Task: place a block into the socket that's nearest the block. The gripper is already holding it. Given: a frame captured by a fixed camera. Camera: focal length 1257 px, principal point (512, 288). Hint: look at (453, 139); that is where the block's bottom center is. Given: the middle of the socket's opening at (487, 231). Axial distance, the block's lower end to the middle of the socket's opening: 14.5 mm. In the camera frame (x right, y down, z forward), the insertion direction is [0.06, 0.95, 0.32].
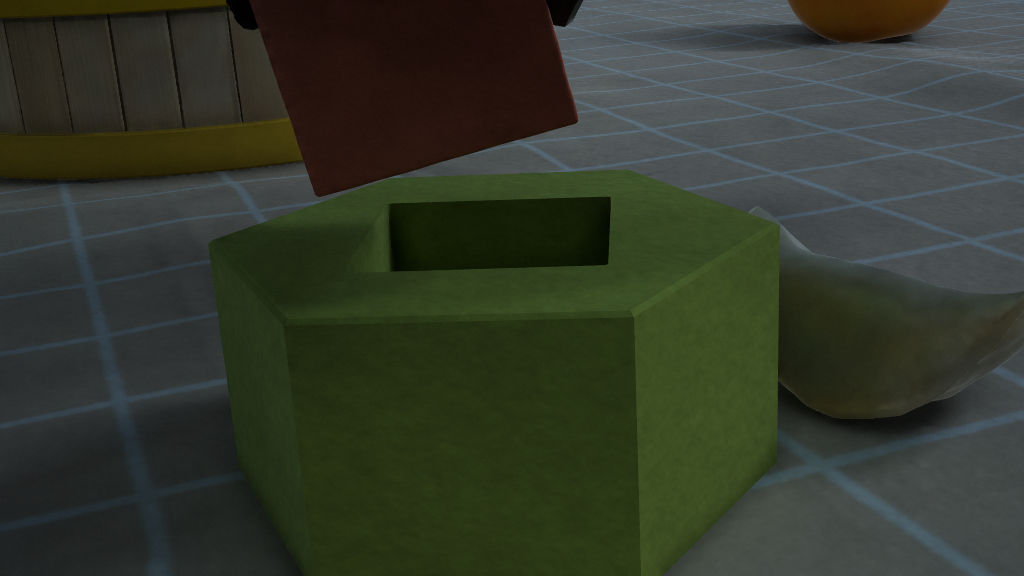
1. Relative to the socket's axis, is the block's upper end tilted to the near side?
no
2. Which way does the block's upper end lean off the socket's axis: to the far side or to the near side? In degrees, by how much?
3° to the far side
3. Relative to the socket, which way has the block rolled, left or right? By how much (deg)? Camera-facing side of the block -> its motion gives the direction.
5° right
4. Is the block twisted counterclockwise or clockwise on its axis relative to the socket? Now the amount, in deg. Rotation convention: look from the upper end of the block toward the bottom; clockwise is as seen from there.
5° counterclockwise
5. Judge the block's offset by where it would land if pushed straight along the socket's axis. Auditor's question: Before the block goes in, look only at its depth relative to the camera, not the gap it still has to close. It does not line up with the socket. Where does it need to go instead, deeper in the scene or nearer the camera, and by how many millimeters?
Deeper in the scene, 3.9 mm
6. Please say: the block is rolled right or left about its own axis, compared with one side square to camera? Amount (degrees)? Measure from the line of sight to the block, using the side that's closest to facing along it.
5° left
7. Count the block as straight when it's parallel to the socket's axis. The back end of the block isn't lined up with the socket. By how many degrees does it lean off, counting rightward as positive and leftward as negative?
-13°
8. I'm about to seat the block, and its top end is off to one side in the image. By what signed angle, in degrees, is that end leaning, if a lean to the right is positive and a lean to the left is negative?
-13°
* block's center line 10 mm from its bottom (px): (432, 69)
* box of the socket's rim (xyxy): [340, 196, 611, 273]
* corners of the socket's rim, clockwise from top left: (388, 203), (611, 196), (608, 265), (340, 273)
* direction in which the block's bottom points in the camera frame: [0.28, 0.92, 0.27]
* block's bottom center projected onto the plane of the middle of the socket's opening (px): (460, 240)
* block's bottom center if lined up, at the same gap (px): (480, 132)
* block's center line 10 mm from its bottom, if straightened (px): (448, 67)
